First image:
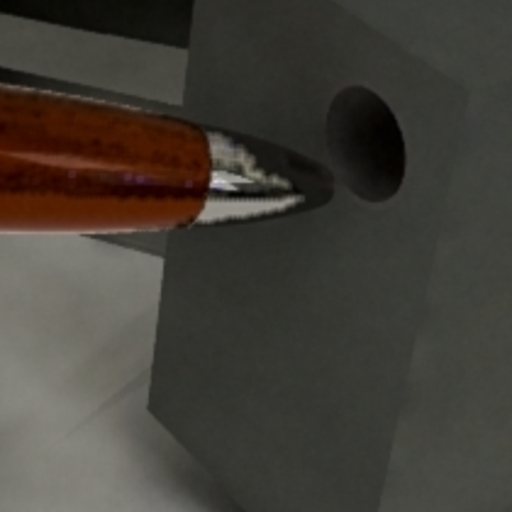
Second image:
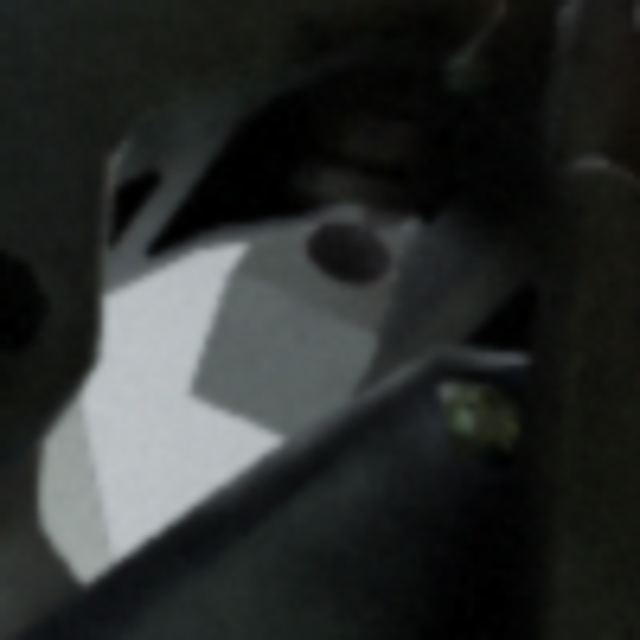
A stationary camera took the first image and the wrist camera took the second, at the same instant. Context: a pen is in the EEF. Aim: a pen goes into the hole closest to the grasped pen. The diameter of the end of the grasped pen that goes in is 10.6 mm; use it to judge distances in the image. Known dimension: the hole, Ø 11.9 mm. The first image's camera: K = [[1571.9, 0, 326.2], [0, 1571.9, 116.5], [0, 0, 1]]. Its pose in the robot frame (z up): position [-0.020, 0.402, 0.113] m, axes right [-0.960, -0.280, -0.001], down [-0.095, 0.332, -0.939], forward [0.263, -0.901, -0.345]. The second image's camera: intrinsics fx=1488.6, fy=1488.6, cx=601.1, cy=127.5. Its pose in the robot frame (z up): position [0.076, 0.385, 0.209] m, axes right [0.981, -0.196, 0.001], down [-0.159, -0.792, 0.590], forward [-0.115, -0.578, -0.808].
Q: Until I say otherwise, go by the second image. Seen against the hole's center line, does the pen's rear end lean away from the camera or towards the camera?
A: towards
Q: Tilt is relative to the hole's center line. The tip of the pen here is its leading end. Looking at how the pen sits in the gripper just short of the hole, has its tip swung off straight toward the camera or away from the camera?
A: Its tip has swung 14° away from the camera.
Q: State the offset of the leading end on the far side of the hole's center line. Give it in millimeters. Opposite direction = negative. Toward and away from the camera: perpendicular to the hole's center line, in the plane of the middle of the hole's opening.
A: 4.3
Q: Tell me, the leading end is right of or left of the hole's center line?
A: right
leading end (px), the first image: [327, 186]
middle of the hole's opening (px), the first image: [364, 144]
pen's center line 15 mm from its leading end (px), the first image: [189, 174]
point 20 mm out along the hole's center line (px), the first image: [199, 196]
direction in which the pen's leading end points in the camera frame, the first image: [0.87, 0.09, 0.49]
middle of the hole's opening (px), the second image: [349, 252]
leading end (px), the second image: [372, 219]
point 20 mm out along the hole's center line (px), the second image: [393, 141]
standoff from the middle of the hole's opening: 3.3 mm
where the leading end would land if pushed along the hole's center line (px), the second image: [366, 236]
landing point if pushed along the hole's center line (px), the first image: [352, 178]
